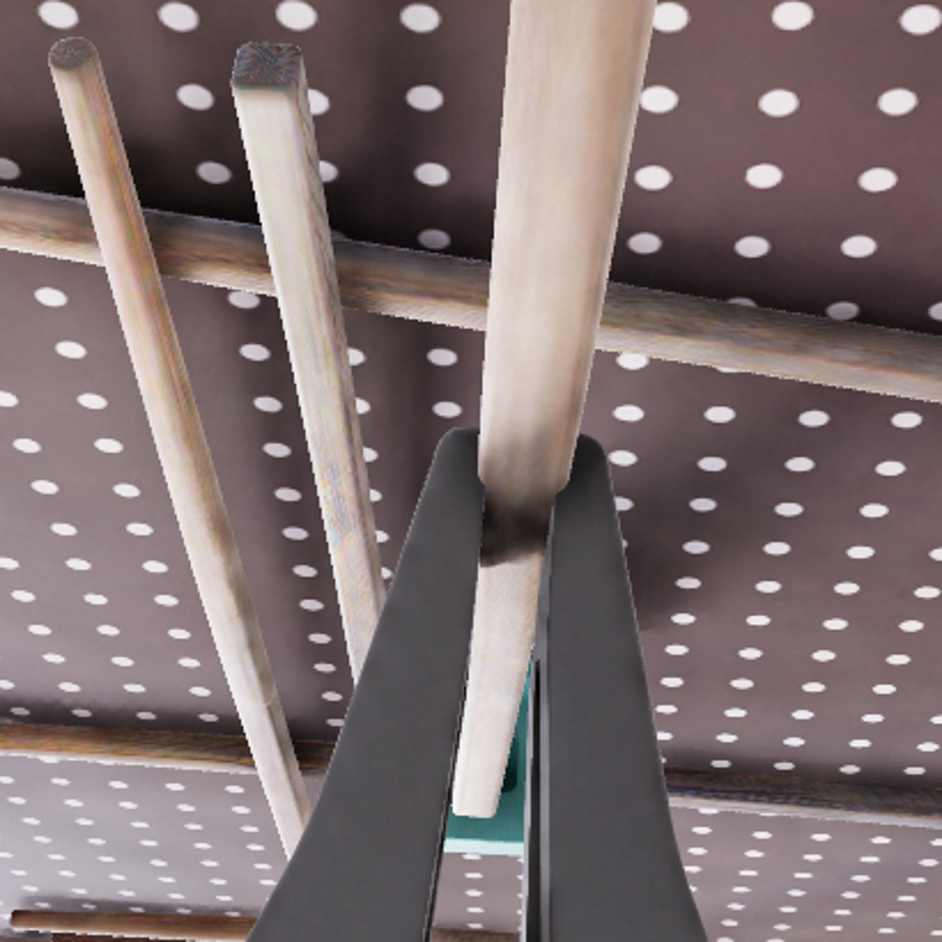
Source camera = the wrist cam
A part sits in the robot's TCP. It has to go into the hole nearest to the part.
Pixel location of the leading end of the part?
(475,794)
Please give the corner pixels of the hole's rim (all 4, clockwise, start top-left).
(453,719), (520,723), (516,793), (449,789)
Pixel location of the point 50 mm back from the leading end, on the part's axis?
(485,715)
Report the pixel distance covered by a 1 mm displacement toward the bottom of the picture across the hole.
7.0
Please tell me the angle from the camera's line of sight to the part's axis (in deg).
10°
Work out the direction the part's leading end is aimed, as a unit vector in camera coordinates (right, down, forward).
[-0.05, 0.46, 0.88]
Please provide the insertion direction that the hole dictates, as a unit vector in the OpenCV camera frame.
[0.01, 0.39, 0.92]
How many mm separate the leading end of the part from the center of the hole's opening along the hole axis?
Unclear when looking along the axis: about 0 to 9 mm. A look from the side would help.
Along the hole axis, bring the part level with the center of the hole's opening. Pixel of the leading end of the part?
(475,795)
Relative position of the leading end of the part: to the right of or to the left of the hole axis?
left
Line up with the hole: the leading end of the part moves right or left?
right
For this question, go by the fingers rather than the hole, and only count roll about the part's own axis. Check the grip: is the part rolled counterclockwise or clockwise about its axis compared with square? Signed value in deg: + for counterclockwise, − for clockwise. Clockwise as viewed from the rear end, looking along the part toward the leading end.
0
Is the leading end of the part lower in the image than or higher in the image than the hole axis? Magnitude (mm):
lower, 5.6 mm
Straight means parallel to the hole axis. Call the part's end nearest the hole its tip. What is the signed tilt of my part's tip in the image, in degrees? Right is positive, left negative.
-4°
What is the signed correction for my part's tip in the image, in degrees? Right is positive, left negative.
4°
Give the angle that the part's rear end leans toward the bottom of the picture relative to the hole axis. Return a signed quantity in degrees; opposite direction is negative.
-5
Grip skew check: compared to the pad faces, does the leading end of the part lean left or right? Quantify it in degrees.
0°
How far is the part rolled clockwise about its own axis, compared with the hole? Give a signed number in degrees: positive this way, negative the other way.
2
